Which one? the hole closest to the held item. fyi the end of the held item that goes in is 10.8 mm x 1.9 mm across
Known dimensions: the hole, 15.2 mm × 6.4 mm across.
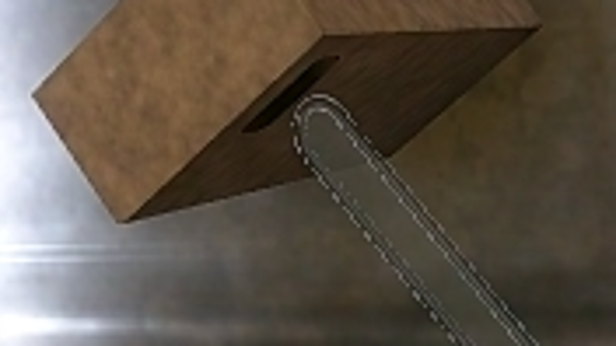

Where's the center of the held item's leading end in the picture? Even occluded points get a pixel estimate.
(299, 106)

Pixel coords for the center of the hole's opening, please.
(290, 95)

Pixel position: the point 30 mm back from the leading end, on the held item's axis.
(459, 294)

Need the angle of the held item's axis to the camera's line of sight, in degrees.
75 degrees

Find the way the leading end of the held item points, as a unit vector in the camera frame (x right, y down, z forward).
[-0.65, -0.75, 0.13]

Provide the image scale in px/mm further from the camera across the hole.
2.3

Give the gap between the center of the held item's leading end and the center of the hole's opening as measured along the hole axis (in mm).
1.8 mm

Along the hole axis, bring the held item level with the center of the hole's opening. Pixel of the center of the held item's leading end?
(291, 94)

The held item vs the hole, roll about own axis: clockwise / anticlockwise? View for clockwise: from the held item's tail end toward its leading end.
Anticlockwise

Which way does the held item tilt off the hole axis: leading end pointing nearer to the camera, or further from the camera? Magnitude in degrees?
Nearer, 1 degree

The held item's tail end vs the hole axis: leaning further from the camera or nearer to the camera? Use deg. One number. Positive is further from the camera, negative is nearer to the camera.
1

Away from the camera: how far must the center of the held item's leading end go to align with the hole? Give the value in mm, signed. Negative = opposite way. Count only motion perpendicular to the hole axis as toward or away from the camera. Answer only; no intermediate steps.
0.1

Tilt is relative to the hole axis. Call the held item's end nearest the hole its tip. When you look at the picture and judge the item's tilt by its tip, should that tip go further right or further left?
The tip should go further right.

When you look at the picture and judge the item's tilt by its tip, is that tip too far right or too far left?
The tip is too far left.

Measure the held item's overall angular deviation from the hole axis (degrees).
5 degrees
